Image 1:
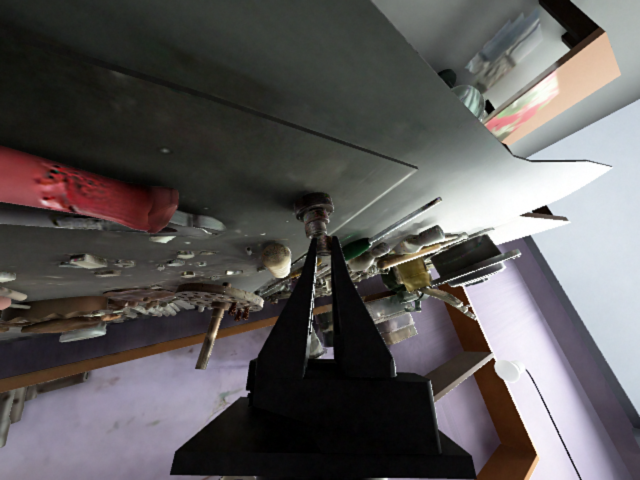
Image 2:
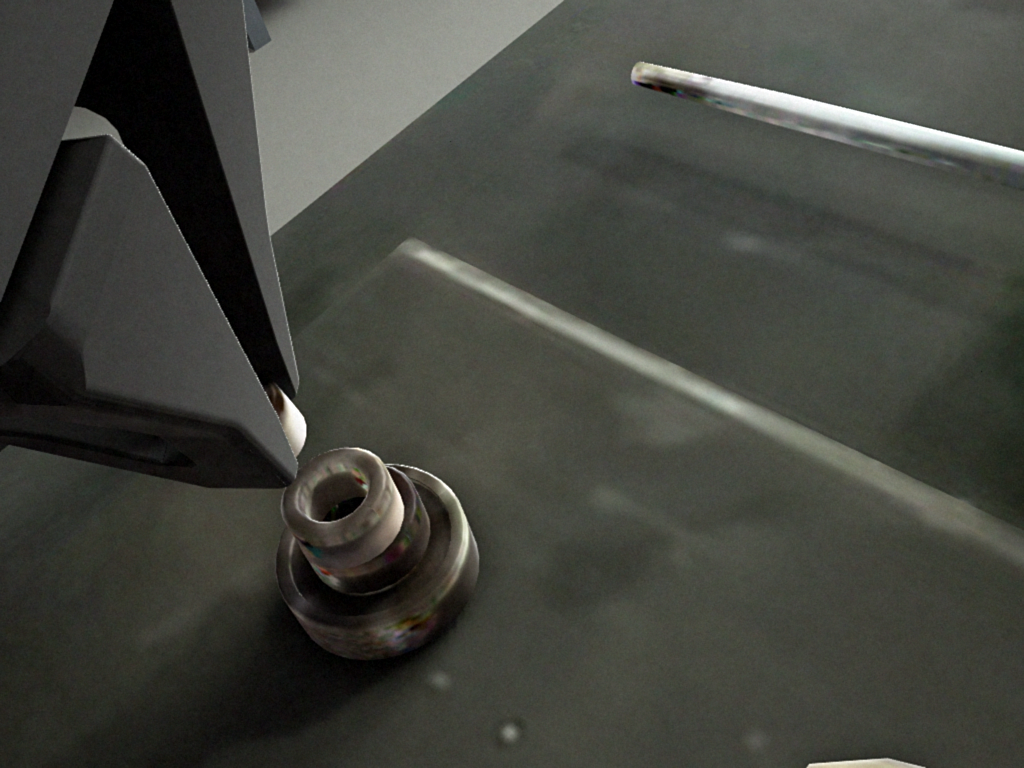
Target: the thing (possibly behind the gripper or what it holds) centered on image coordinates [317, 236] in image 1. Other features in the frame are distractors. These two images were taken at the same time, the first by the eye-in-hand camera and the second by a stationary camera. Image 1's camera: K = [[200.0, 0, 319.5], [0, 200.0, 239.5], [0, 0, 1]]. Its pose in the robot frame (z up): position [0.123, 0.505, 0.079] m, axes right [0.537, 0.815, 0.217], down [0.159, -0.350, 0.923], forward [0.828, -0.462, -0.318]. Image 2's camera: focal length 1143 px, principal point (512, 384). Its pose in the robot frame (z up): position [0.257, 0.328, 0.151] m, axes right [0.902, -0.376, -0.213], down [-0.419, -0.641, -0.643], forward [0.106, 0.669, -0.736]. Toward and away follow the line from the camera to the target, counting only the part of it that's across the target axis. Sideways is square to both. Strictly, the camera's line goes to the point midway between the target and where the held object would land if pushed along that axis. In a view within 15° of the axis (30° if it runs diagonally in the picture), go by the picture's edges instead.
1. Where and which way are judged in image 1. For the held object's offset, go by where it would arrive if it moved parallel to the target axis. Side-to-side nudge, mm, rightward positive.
-5.0 mm
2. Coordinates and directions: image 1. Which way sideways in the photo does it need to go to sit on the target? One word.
left
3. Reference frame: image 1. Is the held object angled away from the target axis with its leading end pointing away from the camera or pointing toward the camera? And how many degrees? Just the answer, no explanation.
Toward, 0.4 degrees
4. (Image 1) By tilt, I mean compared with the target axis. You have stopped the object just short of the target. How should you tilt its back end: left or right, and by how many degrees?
Right, 13.6°
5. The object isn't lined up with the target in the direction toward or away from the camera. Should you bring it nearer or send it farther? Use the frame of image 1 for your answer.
Farther
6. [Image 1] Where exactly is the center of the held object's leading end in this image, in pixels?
(324, 237)
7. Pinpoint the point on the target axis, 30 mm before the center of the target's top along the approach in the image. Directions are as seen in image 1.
(326, 275)
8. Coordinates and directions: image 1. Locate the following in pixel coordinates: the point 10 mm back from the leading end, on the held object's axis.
(324, 251)
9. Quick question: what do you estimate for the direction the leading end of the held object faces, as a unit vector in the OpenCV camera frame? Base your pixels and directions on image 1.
[0.02, -0.95, 0.30]
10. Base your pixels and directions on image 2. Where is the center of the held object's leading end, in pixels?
(270, 440)
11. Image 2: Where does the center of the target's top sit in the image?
(332, 489)
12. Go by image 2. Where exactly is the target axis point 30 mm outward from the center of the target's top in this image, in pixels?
(251, 347)
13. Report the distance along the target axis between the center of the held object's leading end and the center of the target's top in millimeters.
5.5 mm
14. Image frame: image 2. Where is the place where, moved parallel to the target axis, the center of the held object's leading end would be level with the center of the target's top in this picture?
(284, 463)
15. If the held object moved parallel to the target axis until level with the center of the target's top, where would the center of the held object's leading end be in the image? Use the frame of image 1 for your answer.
(322, 230)
